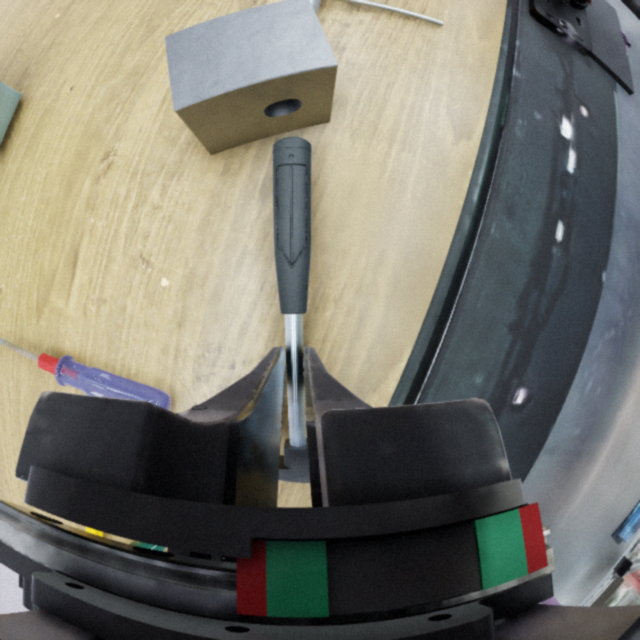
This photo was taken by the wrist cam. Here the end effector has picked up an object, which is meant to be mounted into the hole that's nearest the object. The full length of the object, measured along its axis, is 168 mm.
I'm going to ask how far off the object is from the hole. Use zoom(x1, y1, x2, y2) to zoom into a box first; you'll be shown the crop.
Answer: zoom(200, 40, 420, 260)
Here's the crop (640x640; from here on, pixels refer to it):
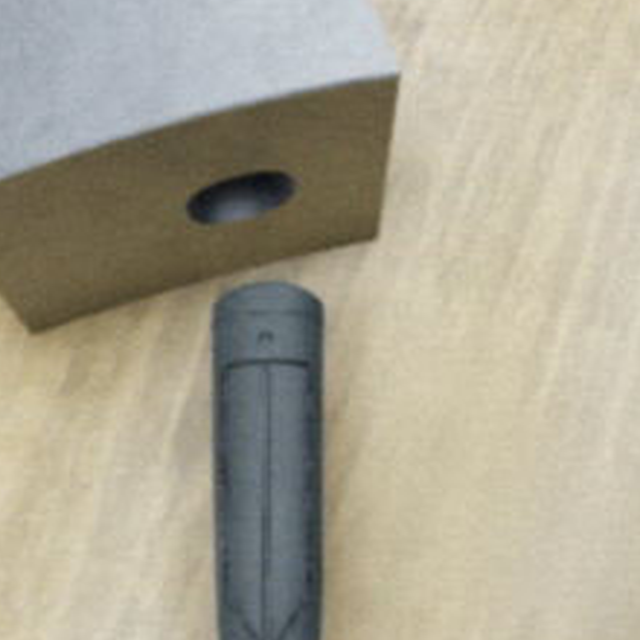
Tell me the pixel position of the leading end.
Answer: [268, 297]
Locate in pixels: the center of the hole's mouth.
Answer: [241, 198]
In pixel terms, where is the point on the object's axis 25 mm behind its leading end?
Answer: [267, 434]
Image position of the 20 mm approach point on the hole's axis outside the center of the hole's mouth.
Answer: [270, 293]
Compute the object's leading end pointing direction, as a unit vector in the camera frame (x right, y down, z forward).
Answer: [-0.01, -1.00, -0.10]
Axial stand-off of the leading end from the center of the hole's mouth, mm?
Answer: 19.8 mm
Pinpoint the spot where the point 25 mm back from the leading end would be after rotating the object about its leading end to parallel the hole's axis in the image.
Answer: [307, 430]
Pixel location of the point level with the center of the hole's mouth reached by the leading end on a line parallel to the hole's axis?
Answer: [240, 203]
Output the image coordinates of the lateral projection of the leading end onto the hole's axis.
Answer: [269, 292]
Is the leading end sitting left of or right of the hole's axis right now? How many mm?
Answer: left, 0.4 mm
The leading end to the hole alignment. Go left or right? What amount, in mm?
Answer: right, 0.4 mm
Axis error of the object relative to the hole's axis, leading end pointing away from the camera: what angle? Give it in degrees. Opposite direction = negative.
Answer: 2
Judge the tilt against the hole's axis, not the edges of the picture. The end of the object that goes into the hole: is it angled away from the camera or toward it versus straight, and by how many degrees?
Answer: Away from the camera, 2°
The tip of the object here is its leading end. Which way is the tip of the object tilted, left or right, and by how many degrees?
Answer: Right, 15 degrees
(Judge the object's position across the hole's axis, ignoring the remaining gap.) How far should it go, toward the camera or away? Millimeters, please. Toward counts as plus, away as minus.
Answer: +1.7 mm
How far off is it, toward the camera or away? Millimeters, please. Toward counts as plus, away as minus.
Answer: -1.7 mm
